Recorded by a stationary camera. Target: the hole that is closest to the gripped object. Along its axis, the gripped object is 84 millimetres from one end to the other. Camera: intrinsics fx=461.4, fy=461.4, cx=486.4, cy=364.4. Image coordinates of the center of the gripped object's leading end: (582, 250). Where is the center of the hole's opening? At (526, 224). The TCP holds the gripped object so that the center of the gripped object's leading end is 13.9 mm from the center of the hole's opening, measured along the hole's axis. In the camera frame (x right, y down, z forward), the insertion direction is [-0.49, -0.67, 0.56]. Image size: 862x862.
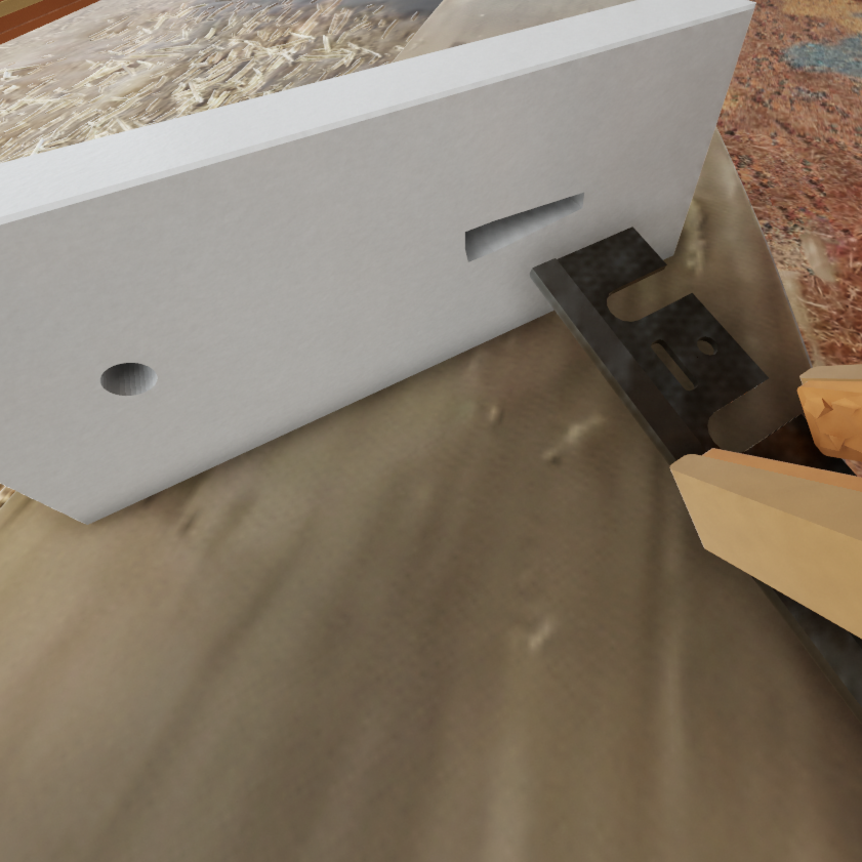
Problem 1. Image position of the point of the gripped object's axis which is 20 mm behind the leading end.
(645, 327)

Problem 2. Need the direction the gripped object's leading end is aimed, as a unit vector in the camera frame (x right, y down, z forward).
[-0.50, -0.79, 0.36]

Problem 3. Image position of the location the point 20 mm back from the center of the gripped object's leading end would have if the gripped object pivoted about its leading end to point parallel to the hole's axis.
(652, 311)

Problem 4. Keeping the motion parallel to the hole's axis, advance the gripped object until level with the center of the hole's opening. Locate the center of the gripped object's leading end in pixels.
(542, 215)

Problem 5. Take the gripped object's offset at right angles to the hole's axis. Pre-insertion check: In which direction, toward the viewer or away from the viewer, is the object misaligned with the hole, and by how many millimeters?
Away from the viewer, 2.2 mm

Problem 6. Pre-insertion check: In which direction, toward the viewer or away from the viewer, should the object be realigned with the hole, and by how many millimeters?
Toward the viewer, 2.2 mm

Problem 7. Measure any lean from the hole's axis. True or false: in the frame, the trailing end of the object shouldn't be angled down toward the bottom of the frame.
True

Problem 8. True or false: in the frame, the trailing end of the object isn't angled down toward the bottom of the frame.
False

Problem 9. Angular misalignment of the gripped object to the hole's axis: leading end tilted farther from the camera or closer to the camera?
closer
